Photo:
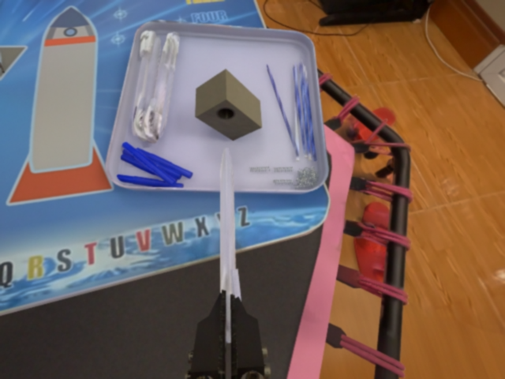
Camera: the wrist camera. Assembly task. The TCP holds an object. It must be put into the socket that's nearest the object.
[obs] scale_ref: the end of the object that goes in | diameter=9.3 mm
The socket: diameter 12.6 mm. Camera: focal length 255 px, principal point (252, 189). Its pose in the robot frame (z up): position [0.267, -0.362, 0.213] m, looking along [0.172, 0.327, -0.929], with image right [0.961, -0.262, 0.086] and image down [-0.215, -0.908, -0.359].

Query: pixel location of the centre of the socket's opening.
(225, 113)
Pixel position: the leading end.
(226, 148)
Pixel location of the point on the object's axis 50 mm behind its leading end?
(227, 212)
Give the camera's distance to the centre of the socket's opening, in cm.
21.3 cm
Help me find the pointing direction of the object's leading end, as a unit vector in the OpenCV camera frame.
[-0.04, -0.94, 0.34]
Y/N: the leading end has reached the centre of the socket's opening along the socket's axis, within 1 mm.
No
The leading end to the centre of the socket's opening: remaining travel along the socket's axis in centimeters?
3.1 cm
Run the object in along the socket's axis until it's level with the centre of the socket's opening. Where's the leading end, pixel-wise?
(226, 114)
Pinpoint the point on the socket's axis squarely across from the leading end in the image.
(226, 147)
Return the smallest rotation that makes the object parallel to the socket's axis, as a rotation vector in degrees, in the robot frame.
[-1, 0, 0]
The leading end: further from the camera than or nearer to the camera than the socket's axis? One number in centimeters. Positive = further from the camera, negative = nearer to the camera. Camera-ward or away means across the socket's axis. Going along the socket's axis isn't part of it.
0.2
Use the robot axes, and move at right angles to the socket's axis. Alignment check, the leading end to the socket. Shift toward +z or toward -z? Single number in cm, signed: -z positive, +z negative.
-0.2
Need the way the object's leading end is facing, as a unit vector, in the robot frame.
[0.22, 0.98, 0.01]
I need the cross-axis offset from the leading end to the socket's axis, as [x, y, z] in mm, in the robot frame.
[-0.1, 0.0, 1.5]
